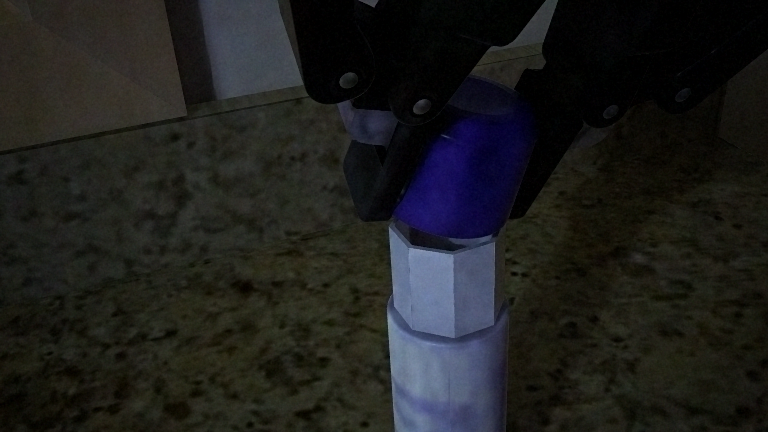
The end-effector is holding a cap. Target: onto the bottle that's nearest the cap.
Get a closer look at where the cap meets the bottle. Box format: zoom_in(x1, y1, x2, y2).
zoom_in(310, 80, 540, 310)
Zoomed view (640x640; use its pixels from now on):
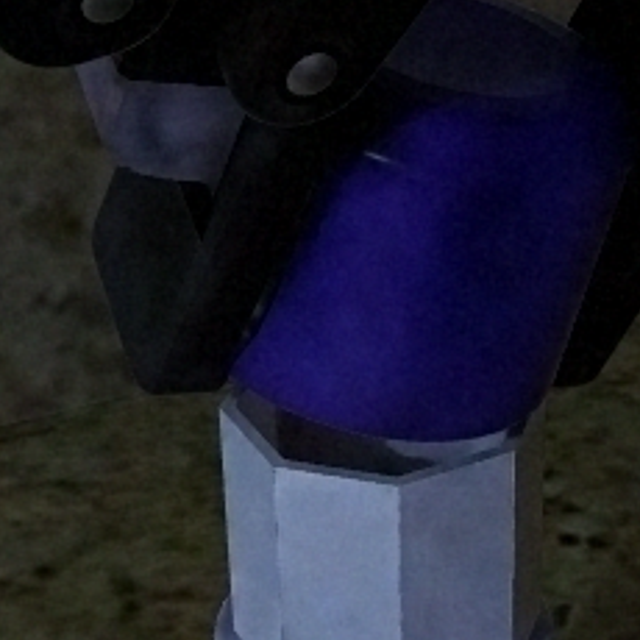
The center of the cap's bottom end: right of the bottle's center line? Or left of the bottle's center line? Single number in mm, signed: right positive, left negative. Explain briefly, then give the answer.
Leading end at (363, 342), bottle at (381, 396)
Gap along the axis ≈ 6.4 mm
Pushed straight on, it lands at (365, 399)
Its miss has a component of 15.7 px left
Scale that way ≈ 10.37 px/mm
Offset = 15.7 / 10.37 = 1.5 mm
=> -1.5
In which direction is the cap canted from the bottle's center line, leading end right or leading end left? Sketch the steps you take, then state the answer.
Leading end at (363, 342)
30 mm back along its center line: (441, 54)
If it were straight, that would be at (356, 47)
The difference has a component of 85.4 px right
At about 11.4 px/mm, that's 85.4 / 11.4 = 7.5 mm
Its upper end leans asin(7.5 / 30) = 14° that way, so its leading end points left
=> left
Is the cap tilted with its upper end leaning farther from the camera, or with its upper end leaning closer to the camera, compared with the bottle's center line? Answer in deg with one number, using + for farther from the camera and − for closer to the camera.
0
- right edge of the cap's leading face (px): (548, 378)
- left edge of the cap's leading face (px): (177, 305)
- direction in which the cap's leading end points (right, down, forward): [-0.19, 0.84, 0.51]
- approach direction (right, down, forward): [0.06, 0.86, 0.51]
